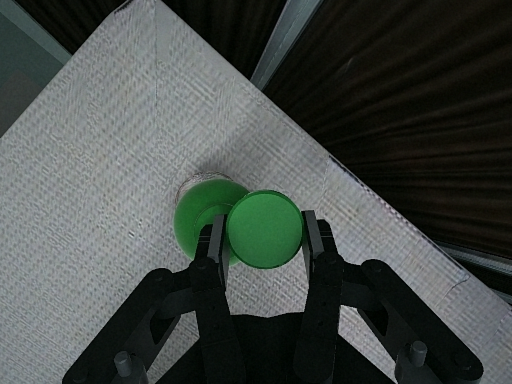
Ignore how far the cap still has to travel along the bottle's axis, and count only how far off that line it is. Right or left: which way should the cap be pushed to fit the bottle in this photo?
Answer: It should be pushed to the left.
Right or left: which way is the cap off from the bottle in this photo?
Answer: It's off to the right.
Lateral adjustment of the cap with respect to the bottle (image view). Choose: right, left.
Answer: Left
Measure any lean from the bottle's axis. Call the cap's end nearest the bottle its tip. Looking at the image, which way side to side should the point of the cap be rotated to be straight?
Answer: Left
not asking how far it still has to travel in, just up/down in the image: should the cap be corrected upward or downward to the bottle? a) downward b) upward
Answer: a
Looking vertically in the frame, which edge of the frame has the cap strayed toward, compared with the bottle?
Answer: The top edge
